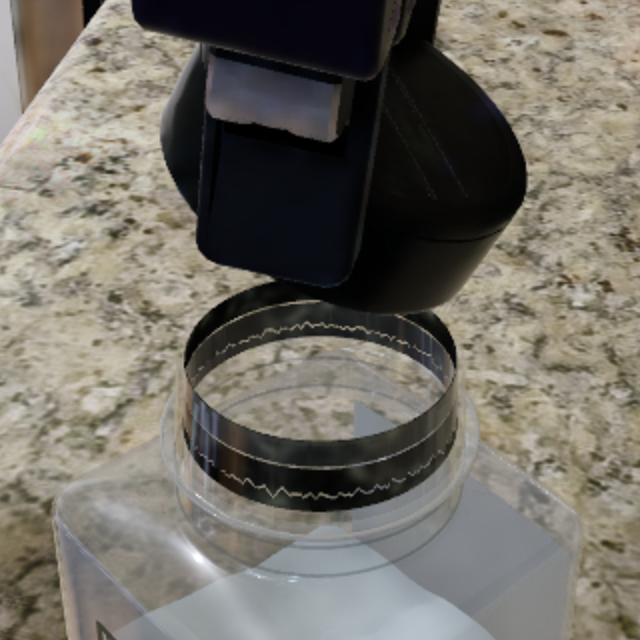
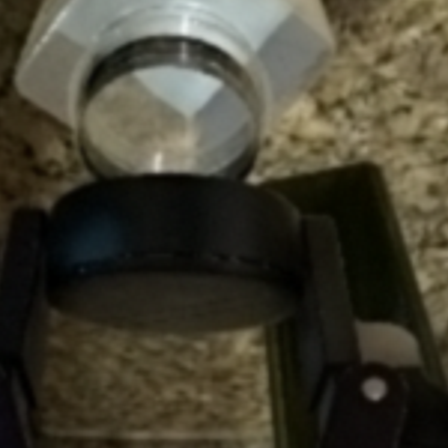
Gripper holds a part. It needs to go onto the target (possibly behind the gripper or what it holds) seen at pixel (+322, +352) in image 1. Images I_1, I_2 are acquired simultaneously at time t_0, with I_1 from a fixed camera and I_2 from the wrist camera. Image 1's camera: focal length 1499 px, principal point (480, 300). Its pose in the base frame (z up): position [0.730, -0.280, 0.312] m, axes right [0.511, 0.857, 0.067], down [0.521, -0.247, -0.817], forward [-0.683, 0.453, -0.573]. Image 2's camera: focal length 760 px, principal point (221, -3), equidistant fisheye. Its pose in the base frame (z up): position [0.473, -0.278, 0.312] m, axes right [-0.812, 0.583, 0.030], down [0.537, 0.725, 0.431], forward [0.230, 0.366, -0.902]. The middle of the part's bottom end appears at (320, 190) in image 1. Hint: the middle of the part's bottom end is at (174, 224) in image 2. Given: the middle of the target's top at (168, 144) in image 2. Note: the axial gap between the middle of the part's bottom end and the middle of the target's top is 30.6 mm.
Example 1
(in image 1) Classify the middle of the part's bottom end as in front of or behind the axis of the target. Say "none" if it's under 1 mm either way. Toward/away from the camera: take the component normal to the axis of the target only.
behind

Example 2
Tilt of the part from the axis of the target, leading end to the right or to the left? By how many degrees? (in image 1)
26° left

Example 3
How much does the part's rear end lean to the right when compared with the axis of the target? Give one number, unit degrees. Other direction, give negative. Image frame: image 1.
+26

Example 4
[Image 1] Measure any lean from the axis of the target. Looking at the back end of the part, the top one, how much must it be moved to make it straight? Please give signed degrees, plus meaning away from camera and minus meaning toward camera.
+6°

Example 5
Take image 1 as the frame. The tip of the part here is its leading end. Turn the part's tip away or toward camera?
toward
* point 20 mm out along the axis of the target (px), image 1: (322, 253)
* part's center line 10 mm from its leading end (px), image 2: (173, 267)
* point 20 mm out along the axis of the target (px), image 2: (166, 195)
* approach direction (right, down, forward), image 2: [-0.03, -0.43, 0.90]
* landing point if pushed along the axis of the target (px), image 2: (177, 141)
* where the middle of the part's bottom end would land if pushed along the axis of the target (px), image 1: (319, 344)

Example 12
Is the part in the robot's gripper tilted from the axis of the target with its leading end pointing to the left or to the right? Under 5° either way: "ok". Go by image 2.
ok
